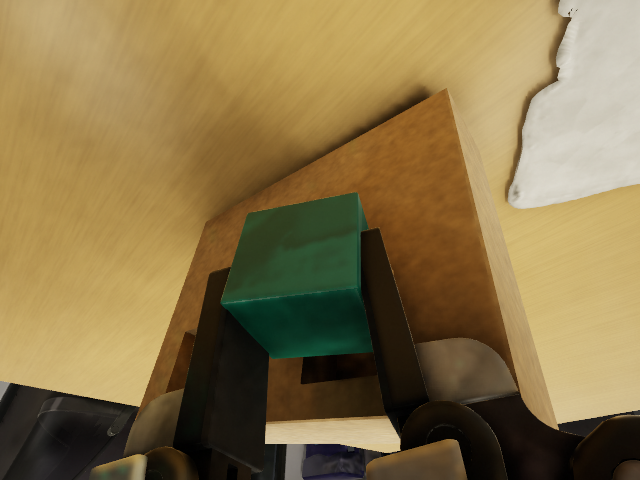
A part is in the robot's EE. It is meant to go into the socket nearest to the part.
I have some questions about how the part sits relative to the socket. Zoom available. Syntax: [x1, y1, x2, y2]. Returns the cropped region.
[150, 180, 450, 480]
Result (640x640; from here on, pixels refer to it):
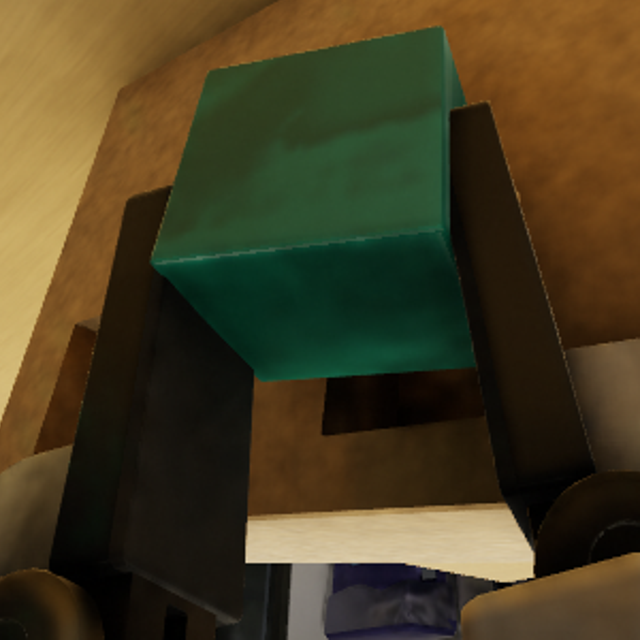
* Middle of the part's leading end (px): (380, 273)
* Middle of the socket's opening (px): (420, 312)
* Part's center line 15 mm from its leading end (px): (343, 205)
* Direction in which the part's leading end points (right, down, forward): [0.30, 0.66, 0.69]
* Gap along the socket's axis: 7.2 mm
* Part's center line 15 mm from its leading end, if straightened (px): (303, 223)
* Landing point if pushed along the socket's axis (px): (412, 294)
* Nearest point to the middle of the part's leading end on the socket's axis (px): (387, 291)
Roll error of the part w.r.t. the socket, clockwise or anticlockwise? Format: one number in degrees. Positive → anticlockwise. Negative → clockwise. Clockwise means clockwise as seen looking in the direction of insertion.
3
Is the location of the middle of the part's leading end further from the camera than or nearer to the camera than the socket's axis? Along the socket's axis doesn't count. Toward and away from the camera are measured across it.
Further
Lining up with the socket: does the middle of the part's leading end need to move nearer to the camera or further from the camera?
Nearer
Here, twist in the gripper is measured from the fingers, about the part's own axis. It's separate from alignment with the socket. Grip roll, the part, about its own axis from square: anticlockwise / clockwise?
Clockwise
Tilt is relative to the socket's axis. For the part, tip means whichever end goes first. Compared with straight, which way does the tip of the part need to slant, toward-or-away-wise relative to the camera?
Toward the camera
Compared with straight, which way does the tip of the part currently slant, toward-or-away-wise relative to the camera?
Away from the camera
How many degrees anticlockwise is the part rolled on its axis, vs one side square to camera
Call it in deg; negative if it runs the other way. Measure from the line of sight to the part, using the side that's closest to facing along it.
-28
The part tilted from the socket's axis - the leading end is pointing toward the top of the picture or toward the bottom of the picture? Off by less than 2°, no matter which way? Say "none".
Down
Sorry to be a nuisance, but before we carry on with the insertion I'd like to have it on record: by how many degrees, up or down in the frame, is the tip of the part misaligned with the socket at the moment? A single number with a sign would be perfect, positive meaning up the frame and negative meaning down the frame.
-16°
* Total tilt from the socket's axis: 21°
